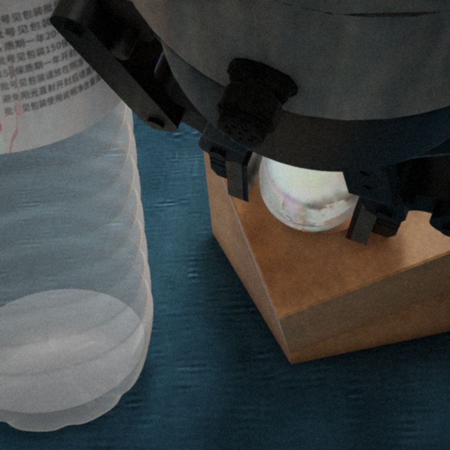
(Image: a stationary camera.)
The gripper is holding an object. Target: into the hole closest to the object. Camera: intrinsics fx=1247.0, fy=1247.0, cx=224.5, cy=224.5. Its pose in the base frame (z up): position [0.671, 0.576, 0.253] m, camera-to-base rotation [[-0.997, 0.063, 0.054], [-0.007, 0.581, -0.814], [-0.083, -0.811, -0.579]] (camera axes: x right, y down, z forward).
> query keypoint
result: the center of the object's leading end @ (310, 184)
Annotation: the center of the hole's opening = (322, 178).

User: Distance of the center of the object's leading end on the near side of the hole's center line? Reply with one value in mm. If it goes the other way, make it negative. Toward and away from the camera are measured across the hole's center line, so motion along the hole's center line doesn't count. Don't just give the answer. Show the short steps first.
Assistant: Leading end at (310, 184), hole at (322, 178)
Gap along the axis ≈ 13.8 mm
Pushed straight in, it lands at (314, 203)
Its miss has a component of 22.8 px to the near side
Scale that way ≈ 2.86 px/mm
Offset = 22.8 / 2.86 = 8.0 mm
So: 8.0
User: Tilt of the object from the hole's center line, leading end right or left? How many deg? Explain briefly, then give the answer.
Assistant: Leading end at (310, 184)
10 mm back along its center line: (313, 170)
If it were straight, that would be at (307, 169)
The difference has a component of 6.3 px right
At about 3.38 px/mm, that's 6.3 / 3.38 = 1.9 mm
Its rear end leans asin(1.9 / 10) = 11° that way, so its leading end points left
So: 11° left
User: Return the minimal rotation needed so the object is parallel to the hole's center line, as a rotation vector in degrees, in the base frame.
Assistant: [2, 9, -6]
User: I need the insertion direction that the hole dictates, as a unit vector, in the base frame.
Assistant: [-0.07, -0.50, -0.86]
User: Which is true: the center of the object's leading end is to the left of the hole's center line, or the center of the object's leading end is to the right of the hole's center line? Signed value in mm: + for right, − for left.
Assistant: -4.0
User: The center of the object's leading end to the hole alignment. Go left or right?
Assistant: Right
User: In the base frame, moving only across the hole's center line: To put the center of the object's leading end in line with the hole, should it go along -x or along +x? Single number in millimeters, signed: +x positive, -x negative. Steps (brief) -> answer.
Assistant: Move right ≈ 4.0 mm, along [-0.99, -0.05, 0.12]
Move to the far side ≈ 8.0 mm, along [0.10, -0.86, 0.49]
x: 4.0 × -0.99 + 8.0 × 0.1 = -3.2 mm
So: -3.2
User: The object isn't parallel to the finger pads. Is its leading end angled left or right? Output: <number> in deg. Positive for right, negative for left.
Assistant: -1
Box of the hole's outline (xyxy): [263, 125, 382, 233]
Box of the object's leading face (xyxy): [259, 138, 361, 232]
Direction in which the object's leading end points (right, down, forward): [-0.04, 0.39, 0.92]
